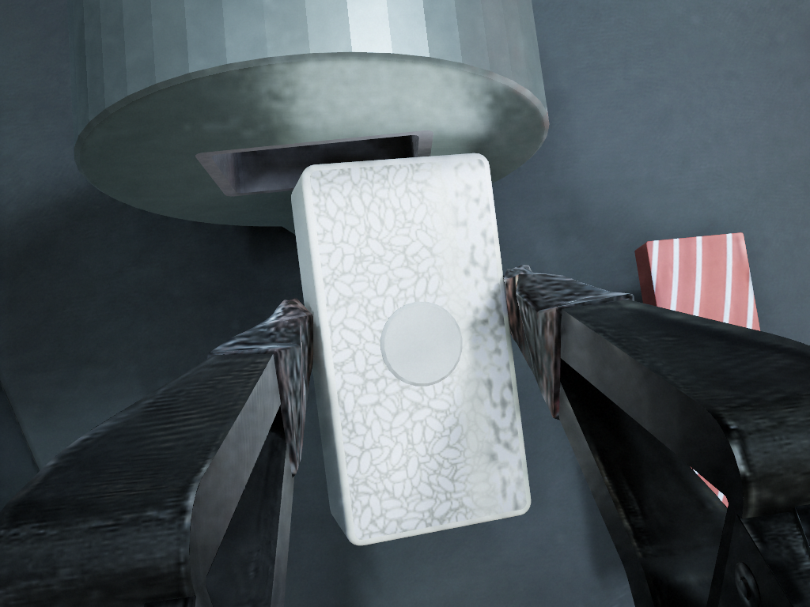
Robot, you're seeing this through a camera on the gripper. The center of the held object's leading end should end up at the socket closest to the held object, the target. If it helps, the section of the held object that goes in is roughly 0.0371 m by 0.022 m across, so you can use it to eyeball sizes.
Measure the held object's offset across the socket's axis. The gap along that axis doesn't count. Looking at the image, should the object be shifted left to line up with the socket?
Yes

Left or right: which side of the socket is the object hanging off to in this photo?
right

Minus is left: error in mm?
12.8 mm

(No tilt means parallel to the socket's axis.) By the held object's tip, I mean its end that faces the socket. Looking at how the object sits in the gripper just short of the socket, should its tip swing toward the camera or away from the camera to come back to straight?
Its tip should swing 7.7° away from the camera.
